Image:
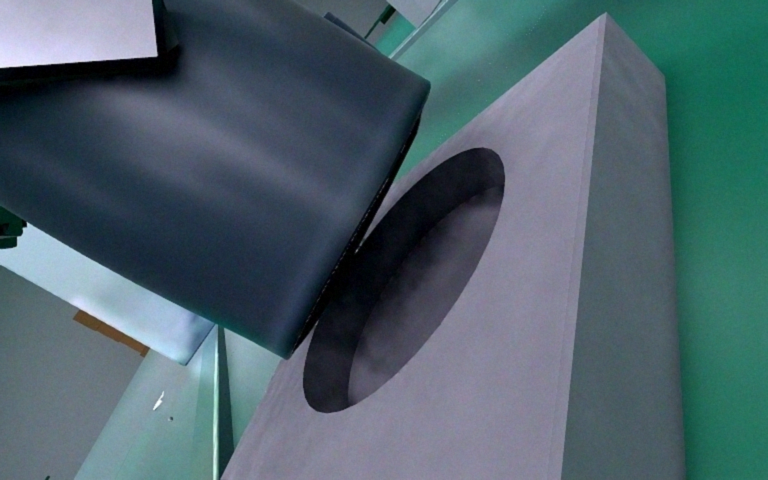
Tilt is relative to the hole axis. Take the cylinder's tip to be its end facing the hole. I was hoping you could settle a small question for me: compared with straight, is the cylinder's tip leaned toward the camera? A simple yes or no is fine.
Yes
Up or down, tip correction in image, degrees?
Down 7°
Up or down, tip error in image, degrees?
Up 7°
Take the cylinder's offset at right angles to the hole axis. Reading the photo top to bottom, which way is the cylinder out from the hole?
Toward the top
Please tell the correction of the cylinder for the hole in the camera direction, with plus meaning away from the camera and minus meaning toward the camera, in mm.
-2.1 mm
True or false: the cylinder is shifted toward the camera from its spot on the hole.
False
